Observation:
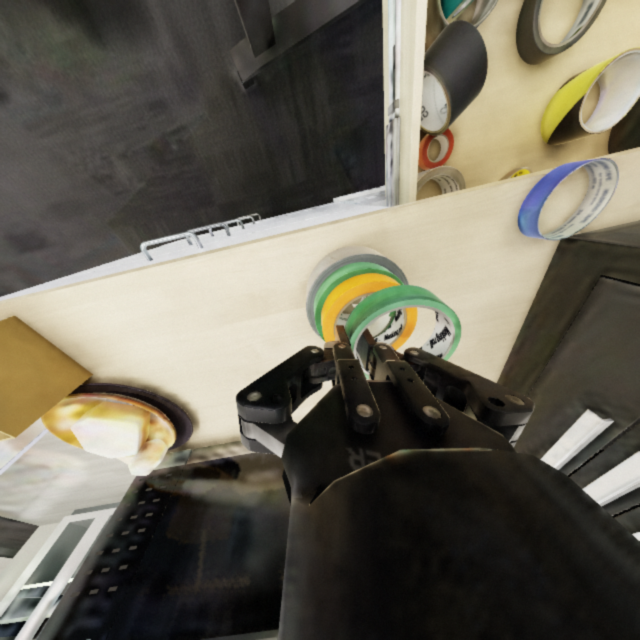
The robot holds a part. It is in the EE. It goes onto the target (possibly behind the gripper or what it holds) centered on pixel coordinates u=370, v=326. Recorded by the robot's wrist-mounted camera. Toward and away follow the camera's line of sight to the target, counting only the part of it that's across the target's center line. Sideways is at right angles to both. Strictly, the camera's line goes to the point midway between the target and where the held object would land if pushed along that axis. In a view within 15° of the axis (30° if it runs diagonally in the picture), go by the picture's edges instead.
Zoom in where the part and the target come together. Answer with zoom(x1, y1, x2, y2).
zoom(290, 190, 530, 430)
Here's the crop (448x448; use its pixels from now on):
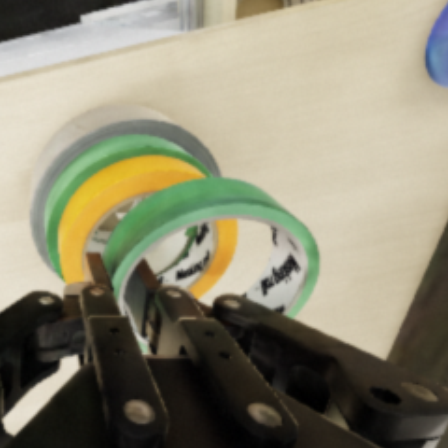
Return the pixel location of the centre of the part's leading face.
[191, 261]
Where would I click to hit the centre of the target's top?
[149, 255]
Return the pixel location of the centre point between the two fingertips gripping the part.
[113, 272]
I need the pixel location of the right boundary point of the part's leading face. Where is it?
[285, 217]
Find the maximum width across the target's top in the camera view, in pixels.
184 px
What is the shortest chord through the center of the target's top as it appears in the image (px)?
143 px
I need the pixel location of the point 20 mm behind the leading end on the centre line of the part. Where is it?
[206, 287]
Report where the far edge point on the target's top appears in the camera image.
[183, 309]
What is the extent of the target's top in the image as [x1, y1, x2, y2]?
[60, 169, 237, 320]
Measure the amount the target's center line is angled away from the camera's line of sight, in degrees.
39°
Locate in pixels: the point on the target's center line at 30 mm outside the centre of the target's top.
[166, 287]
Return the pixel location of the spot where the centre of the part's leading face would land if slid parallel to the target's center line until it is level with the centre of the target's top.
[172, 232]
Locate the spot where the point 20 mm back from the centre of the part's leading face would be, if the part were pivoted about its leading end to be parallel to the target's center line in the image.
[209, 286]
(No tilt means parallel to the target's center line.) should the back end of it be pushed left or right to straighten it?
right
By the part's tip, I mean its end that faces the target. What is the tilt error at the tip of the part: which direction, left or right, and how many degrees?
Right, 4°
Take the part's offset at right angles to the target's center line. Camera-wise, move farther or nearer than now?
Farther
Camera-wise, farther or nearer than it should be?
Nearer
